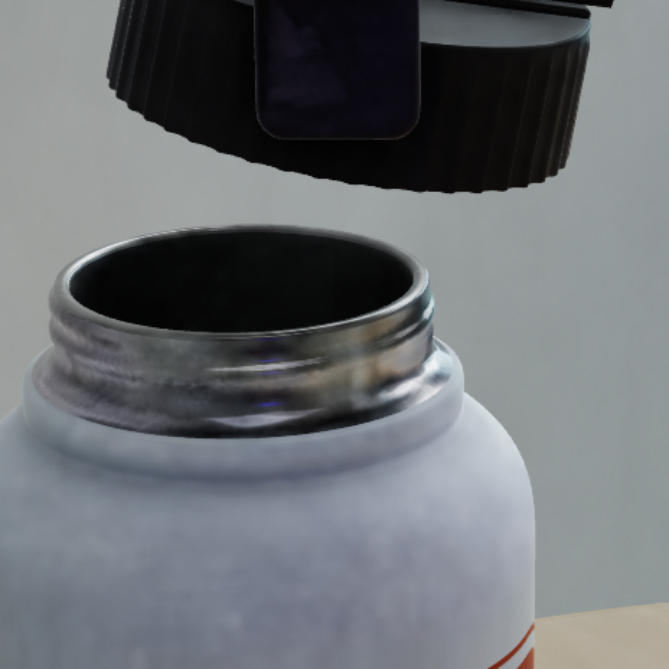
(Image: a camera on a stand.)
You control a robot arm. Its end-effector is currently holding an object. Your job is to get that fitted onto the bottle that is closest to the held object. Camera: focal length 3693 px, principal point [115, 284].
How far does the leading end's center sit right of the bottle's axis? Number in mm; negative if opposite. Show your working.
Leading end at [336, 115], bottle at [240, 275]
Gap along the axis ≈ 28.8 mm
Pushed straight on, it lands at [338, 302]
Its miss has a component of 97.5 px right
Scale that way ≈ 6.61 px/mm
Offset = 97.5 / 6.61 = 14.8 mm
Answer: 14.8

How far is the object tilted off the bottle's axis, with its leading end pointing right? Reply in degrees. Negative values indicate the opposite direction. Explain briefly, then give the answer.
Leading end at [336, 115]
10 mm back along its center line: [349, 51]
If it were straight, that would be at [335, 49]
The difference has a component of 13.3 px right
At about 6.84 px/mm, that's 13.3 / 6.84 = 1.9 mm
Its upper end leans asin(1.9 / 10) = 11° that way, so its leading end points left
Answer: -11

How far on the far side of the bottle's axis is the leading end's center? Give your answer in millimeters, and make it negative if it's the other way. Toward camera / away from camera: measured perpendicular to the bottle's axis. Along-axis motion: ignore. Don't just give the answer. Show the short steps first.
Leading end at [336, 115], bottle at [240, 275]
Gap along the axis ≈ 28.8 mm
Pushed straight on, it lands at [338, 302]
Its miss has a component of 27.5 px closer to the camera
Scale that way ≈ 2.0 px/mm
Offset = 27.5 / 2.0 = 13.8 mm
Answer: -13.8

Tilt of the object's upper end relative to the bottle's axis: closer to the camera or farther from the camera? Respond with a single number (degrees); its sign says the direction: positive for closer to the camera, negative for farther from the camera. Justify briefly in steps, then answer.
If it were straight, the object would be seen about 75° from end-on
It's seen about 74° from end-on
Its upper end leans 75 - 74 = 1° closer to the camera, so its leading end points farther from the camera
Answer: 1

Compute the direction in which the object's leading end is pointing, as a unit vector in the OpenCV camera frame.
[-0.17, 0.93, 0.32]

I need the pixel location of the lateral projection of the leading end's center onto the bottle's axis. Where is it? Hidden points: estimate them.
[237, 93]
